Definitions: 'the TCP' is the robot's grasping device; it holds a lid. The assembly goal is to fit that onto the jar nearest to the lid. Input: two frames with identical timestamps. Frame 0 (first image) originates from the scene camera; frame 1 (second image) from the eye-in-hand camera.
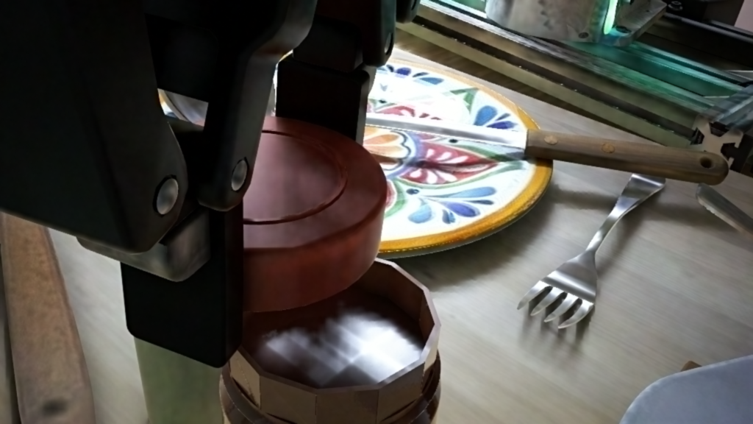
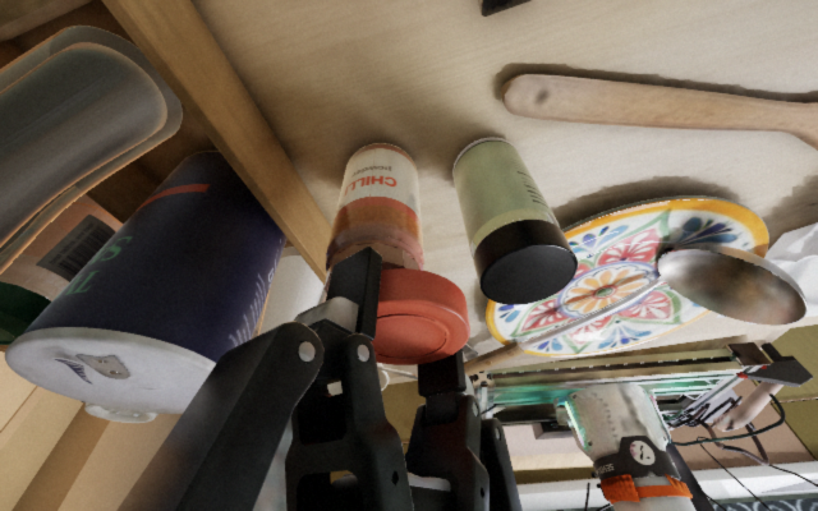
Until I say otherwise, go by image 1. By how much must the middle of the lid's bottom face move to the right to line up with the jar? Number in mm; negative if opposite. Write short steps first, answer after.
Leading end at (257, 228), jar at (333, 313)
Gap along the axis ≈ 18.1 mm
Pushed straight on, it lands at (260, 290)
Its miss has a component of 73.7 px to the left
Scale that way ≈ 4.31 px/mm
Offset = 73.7 / 4.31 = 17.1 mm
Answer: 17.1
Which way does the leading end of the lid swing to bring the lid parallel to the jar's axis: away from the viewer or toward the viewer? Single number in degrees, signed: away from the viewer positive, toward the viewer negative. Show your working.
Leading end at (257, 228)
10 mm back along its center line: (257, 190)
If it were straight, that would be at (256, 190)
The difference has a component of 0.4 px toward the viewer
At about 2.47 px/mm, that's 0.4 / 2.47 = 0.2 mm
Its tail end leans asin(0.2 / 10) = 1° that way, so its leading end points away from the viewer
Answer: -1
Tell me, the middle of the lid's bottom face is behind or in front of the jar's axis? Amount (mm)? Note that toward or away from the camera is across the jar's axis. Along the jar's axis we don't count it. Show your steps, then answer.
Image 1: leading end at (257, 228), jar at (333, 313)
Image 2: leading end at (403, 308), jar at (373, 292)
Let g be the gap along the axis, d the offset away from image 1's camera, and s the offset to the right in image 1
s ≈ -17.1 mm
In image 1 it looks 18.2 mm out along the axis: 0.74 g + 0.67 d + 0.05 s = 18.2
In image 2 it looks 13.8 mm across the axis (right is positive): 0.94 d - 0.35 s = 13.8
Solving: g = 18.2 mm, d = 8.3 mm
Answer: 8.3 mm behind
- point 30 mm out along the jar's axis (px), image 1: (337, 203)
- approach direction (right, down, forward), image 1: [-0.06, 0.83, 0.55]
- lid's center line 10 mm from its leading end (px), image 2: (403, 328)
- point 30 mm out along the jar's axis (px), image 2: (370, 346)
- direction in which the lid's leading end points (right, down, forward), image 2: [0.00, -0.74, 0.68]
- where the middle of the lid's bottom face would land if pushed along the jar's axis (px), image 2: (403, 277)
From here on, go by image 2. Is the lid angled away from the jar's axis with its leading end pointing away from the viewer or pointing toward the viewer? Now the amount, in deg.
1° toward
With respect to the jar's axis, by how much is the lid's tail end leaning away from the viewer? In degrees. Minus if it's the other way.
1
